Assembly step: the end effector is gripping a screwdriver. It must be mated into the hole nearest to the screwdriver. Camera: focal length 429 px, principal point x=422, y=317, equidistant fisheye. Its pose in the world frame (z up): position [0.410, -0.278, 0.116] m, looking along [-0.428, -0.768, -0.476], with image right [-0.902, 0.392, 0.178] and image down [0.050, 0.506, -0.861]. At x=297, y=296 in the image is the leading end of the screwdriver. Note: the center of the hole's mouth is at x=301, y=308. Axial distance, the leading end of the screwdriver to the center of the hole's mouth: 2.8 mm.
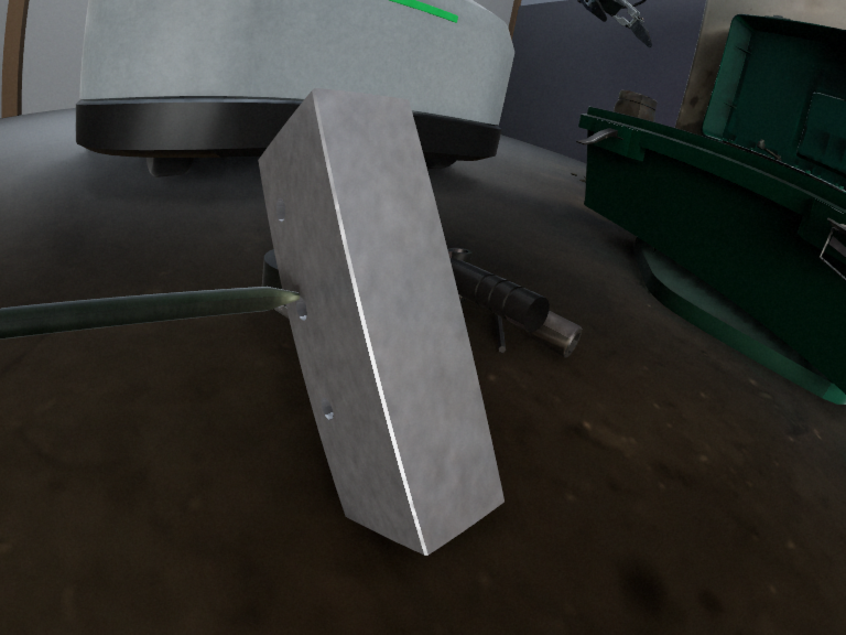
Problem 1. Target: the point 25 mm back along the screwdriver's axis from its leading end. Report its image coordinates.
x=206, y=303
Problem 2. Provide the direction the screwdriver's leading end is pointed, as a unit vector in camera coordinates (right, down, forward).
[0.67, -0.09, 0.74]
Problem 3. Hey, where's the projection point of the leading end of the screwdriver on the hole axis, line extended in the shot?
x=292, y=310
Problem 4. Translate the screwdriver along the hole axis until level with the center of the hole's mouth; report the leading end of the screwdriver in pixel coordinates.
x=307, y=294
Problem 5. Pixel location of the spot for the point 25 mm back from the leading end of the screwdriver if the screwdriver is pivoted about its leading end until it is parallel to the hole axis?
x=204, y=315
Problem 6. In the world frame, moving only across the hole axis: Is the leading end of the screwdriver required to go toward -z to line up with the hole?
Yes
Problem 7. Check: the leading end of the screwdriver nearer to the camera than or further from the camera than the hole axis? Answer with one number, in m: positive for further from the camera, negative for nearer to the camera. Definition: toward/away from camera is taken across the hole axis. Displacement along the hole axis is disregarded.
-0.0054
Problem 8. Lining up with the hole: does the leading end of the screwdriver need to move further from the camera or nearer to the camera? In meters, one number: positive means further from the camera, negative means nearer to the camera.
0.0054
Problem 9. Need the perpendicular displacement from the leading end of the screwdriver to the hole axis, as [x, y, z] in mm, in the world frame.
[0.9, -2.8, -5.7]
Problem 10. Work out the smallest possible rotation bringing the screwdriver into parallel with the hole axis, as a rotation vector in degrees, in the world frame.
[-3, 9, -4]
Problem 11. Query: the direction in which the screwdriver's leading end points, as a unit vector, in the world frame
[-0.92, -0.35, -0.16]
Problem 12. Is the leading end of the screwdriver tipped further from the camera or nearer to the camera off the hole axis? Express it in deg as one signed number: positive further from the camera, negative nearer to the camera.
8
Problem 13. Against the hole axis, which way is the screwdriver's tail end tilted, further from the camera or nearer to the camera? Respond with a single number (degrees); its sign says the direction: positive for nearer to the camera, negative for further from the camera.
8
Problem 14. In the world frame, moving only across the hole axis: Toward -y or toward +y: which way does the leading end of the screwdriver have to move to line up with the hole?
-y
